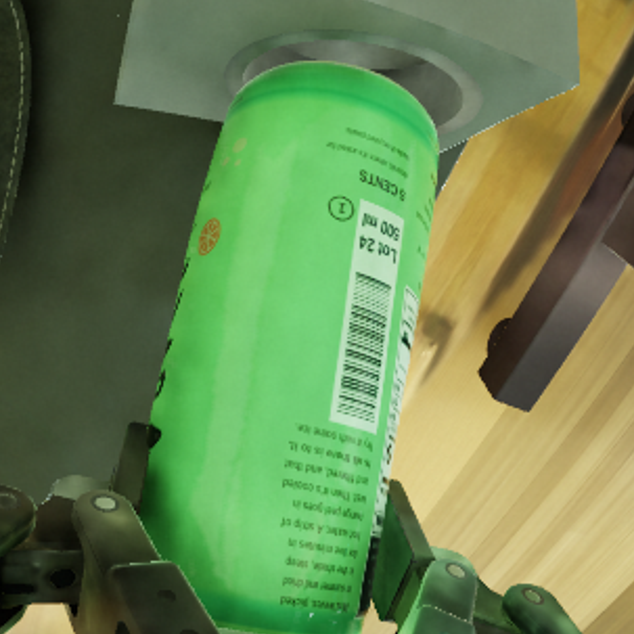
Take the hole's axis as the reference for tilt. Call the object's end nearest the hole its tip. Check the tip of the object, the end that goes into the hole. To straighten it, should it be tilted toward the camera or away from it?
Toward the camera
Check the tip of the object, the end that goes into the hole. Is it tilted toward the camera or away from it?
Away from it
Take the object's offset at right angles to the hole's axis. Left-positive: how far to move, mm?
-4.4 mm
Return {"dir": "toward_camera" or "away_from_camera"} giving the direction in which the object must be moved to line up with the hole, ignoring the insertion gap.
{"dir": "toward_camera"}
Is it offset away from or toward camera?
Away
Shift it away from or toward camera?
Toward
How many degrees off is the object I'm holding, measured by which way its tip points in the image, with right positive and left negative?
4°
